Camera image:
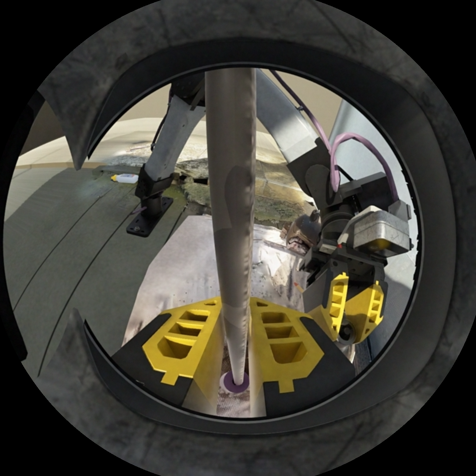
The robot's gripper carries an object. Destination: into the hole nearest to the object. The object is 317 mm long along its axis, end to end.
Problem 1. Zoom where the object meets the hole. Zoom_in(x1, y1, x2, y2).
zoom_in(180, 350, 280, 450)
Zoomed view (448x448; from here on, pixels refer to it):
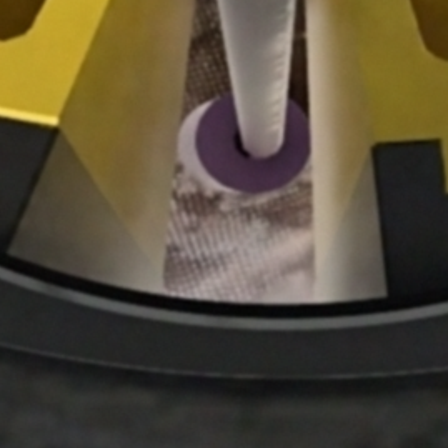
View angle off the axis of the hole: 12 deg
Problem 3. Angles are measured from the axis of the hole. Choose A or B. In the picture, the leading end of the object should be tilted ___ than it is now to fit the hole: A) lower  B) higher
B
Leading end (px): (261, 140)
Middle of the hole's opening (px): (254, 140)
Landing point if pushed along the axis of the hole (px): (260, 140)
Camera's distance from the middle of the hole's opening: 25.9 cm
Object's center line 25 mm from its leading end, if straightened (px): (281, 137)
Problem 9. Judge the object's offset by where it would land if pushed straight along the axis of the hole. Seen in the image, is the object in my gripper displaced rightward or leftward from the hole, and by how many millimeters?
Rightward, 2 mm
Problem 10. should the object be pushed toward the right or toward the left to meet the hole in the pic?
toward the left
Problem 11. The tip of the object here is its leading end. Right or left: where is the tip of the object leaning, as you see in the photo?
right
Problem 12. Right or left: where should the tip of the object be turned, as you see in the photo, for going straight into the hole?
left
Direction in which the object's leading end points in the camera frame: [0.00, 0.84, 0.54]
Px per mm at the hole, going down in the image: 3.0
